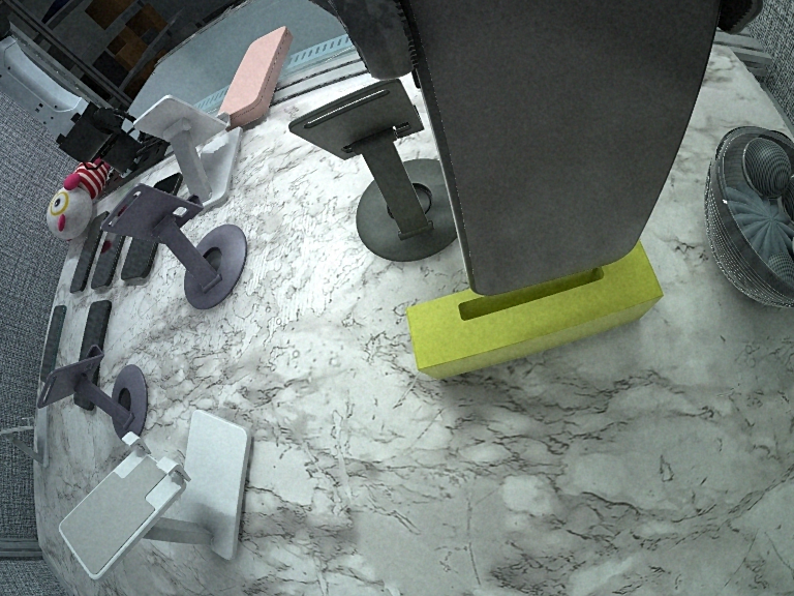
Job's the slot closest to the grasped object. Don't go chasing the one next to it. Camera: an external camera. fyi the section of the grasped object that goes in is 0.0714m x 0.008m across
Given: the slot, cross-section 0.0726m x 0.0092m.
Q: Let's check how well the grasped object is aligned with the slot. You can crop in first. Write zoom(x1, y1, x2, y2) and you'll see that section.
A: zoom(270, 0, 710, 440)
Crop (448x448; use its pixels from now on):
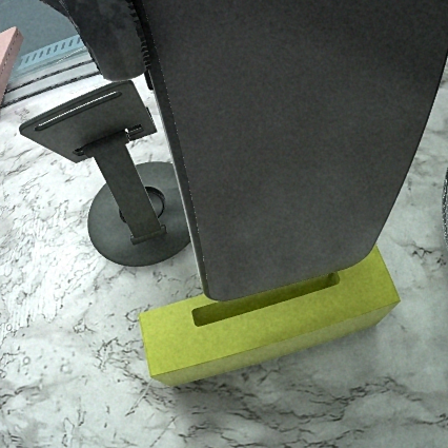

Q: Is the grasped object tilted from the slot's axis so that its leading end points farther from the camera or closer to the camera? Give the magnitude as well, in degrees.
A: 6° closer

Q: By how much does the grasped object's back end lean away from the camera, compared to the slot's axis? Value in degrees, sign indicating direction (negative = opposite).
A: +6

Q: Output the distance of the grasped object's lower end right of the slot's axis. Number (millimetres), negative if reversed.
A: +8.0

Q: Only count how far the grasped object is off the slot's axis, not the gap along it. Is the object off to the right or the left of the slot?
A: It's off to the right.

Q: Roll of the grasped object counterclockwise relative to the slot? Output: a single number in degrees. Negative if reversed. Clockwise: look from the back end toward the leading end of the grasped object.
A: 0

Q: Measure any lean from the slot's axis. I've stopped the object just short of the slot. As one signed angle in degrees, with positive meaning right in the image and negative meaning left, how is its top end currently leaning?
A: 3°

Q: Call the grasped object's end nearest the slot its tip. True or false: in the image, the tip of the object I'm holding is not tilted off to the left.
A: False

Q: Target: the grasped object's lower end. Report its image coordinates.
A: [287, 277]

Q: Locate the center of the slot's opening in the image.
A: [267, 296]

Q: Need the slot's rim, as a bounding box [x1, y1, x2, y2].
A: [190, 265, 341, 327]

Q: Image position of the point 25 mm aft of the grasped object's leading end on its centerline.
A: [295, 242]

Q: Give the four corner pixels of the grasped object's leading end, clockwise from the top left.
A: [216, 287], [346, 252], [353, 268], [221, 304]

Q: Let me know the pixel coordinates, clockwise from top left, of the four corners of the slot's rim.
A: [190, 309], [334, 265], [341, 283], [195, 327]

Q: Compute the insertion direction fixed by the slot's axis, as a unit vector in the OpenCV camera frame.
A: [0.33, 0.32, 0.89]

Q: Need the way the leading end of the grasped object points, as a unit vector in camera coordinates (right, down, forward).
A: [0.27, 0.41, 0.87]

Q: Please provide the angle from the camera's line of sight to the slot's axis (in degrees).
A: 20

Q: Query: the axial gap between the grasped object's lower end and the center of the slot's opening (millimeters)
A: 21.8

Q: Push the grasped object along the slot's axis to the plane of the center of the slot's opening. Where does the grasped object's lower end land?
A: [284, 295]

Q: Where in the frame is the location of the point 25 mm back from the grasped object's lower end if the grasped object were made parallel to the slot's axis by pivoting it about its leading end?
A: [292, 249]
